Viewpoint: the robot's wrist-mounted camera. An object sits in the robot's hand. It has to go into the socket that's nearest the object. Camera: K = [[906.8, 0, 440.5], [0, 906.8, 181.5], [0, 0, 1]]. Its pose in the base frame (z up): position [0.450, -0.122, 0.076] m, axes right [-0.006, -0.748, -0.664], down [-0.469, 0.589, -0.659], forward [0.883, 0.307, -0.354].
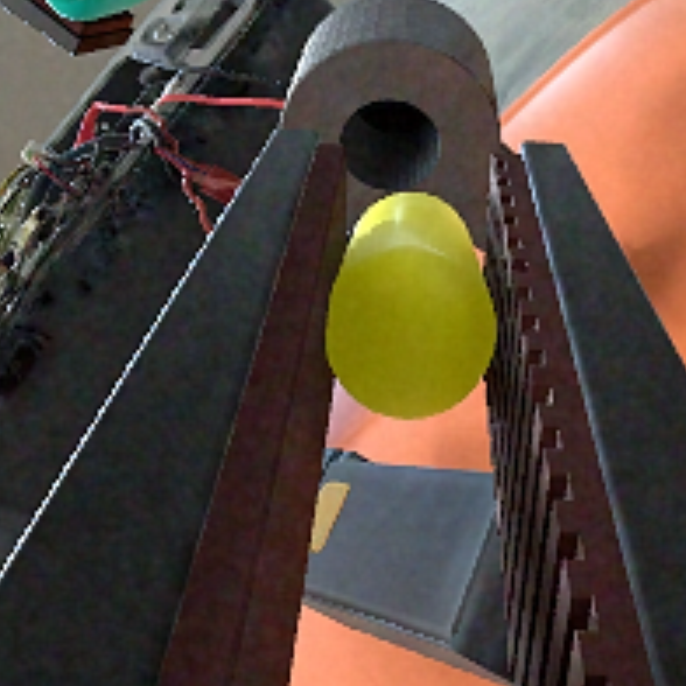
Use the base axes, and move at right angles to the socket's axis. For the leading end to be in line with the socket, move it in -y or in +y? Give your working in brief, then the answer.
Move right ≈ -4.4 mm, along [0.00, -0.69, -0.73]
Move away from the camera ≈ 4.4 mm, along [0.00, 0.73, -0.69]
y: -4.4 × -0.69 + 4.4 × 0.73 = 6.2 mm
Answer: +y

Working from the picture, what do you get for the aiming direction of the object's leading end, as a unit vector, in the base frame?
[0.92, 0.28, -0.28]

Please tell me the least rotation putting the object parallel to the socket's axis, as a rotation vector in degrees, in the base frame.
[0, -16, -16]

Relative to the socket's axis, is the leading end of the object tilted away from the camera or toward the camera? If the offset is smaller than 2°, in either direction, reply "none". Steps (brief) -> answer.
If it were straight, the object would be seen about 32° from end-on
It's seen about 9° from end-on
Its back end leans 32 - 9 = 23° toward the camera, so its leading end points away from the camera
Answer: away

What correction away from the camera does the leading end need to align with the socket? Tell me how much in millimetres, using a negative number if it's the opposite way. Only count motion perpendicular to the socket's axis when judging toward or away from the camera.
+4.4

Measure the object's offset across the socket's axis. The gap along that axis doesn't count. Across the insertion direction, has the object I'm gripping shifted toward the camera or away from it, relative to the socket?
It has shifted toward the camera.

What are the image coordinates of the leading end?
(411, 251)

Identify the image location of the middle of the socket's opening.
(390, 146)

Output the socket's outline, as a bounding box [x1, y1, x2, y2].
[339, 99, 441, 191]

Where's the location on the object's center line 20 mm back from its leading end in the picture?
(410, 279)

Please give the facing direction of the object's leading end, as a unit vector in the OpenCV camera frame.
[-0.03, -0.08, 1.00]

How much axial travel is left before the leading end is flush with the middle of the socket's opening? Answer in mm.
41.7 mm

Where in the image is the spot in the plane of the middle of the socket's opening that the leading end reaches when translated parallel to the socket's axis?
(416, 126)

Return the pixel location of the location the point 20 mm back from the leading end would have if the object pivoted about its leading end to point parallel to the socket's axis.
(407, 342)
